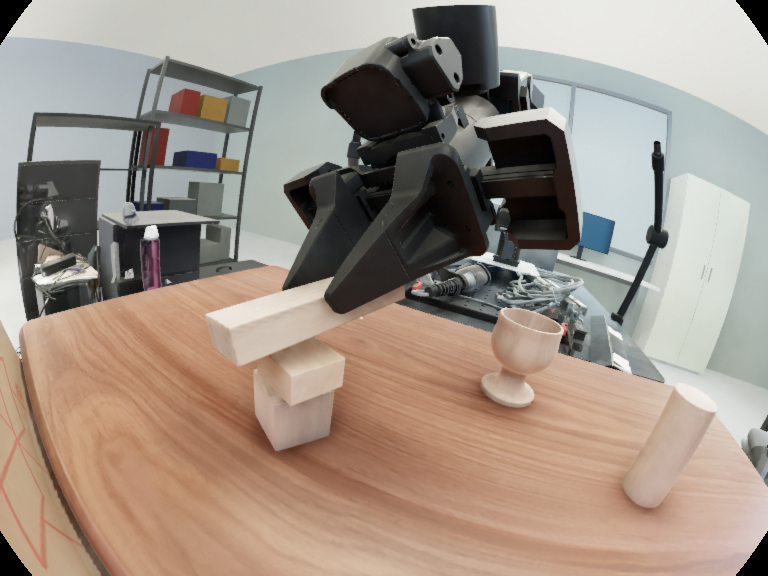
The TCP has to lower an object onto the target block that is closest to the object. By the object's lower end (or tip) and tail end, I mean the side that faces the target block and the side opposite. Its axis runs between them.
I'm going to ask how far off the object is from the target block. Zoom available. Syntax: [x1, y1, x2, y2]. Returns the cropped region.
[150, 190, 440, 480]
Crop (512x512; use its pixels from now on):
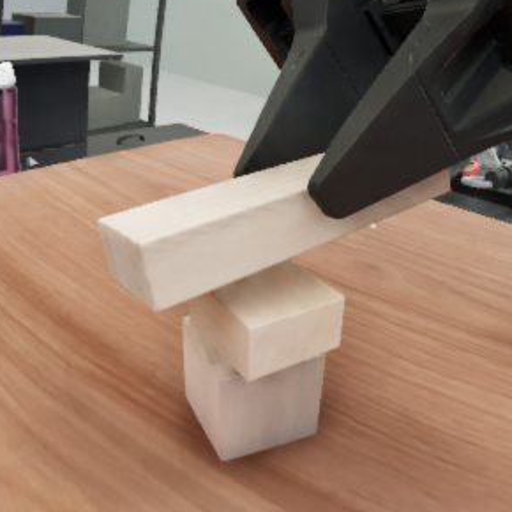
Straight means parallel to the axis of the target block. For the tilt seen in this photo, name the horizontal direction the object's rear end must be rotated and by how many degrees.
Right, 15°
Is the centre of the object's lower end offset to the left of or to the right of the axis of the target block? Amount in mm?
Right, 6.4 mm
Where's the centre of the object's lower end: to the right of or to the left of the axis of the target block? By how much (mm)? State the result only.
Right, 6.4 mm
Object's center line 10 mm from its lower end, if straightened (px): [299, 194]
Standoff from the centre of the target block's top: 11.4 mm
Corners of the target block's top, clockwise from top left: [186, 268], [279, 248], [348, 297], [247, 328]
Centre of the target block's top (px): [265, 283]
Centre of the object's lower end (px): [295, 232]
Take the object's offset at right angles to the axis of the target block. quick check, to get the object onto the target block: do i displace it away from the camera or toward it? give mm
toward the camera, 7.4 mm
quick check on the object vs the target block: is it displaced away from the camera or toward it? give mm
away from the camera, 7.4 mm
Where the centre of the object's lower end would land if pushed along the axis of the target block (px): [291, 272]
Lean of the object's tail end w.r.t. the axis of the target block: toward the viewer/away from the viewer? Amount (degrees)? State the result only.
Away, 6°
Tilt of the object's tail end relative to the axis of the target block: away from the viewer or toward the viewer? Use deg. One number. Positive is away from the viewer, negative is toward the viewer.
+6
